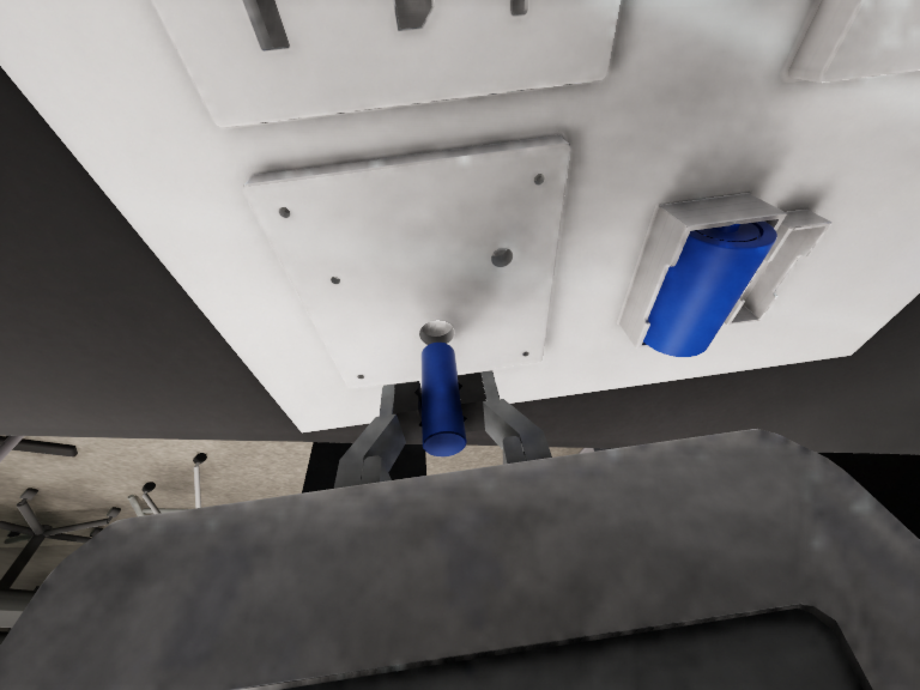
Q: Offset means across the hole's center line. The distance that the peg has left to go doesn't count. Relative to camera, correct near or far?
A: Near
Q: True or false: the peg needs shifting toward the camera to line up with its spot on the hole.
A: True
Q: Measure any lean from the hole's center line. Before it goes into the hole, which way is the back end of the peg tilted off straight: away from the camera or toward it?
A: The back end is tilted 4° toward the camera.
